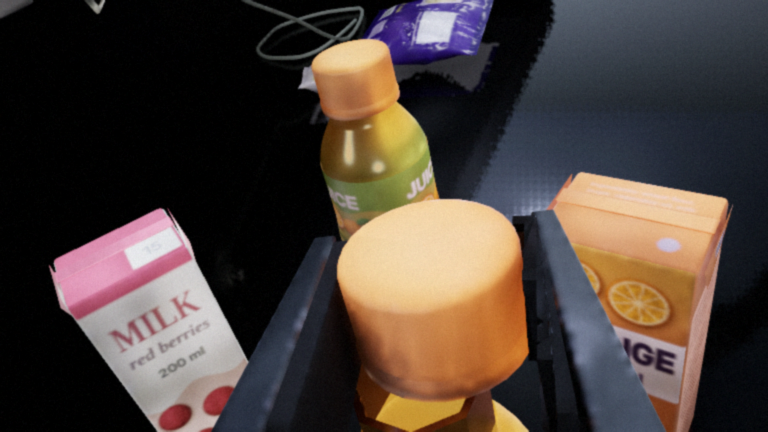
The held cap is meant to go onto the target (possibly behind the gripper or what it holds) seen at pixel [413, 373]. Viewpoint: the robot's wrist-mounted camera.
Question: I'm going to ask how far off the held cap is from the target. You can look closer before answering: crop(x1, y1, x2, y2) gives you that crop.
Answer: crop(300, 102, 630, 432)
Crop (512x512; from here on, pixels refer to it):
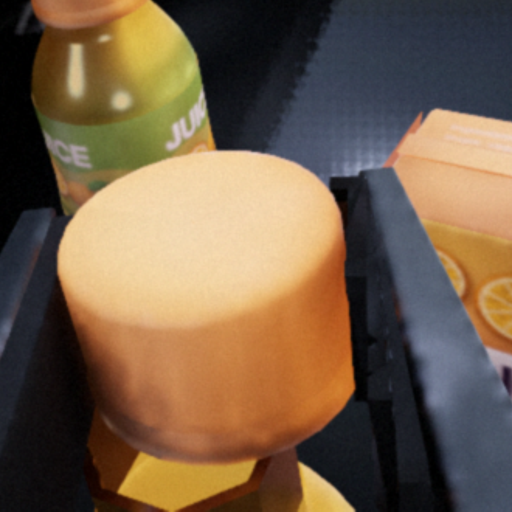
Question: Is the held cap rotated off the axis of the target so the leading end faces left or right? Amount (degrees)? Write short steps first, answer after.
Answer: Leading end at (223, 357)
10 mm back along its center line: (208, 289)
If it were straight, that would be at (210, 295)
The difference has a component of 0.3 px left
At about 9.27 px/mm, that's 0.3 / 9.27 = 0.0 mm
Its top leans asin(0.0 / 10) = 0° that way
Final answer: 0 degrees
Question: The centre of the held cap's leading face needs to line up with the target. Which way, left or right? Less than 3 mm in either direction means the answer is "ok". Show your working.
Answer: Leading end at (223, 357), target at (176, 421)
Gap along the axis ≈ 5.8 mm
Pushed straight on, it lands at (230, 390)
Its miss has a component of 60.5 px right
Scale that way ≈ 8.59 px/mm
Offset = 60.5 / 8.59 = 7.0 mm
Final answer: Left
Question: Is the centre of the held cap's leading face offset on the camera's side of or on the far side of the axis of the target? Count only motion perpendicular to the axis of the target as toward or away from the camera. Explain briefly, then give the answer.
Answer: Leading end at (223, 357), target at (176, 421)
Gap along the axis ≈ 5.8 mm
Pushed straight on, it lands at (230, 390)
Its miss has a component of 17.7 px away from the camera
Scale that way ≈ 6.84 px/mm
Offset = 17.7 / 6.84 = 2.6 mm
Final answer: Far side
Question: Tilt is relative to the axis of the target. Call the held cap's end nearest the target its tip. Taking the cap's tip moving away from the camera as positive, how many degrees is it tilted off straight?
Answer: -5°
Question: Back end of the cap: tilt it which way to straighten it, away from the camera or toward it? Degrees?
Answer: Toward the camera, 5°
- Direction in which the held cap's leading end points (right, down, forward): [0.22, 0.83, 0.52]
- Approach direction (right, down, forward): [0.20, 0.78, 0.59]
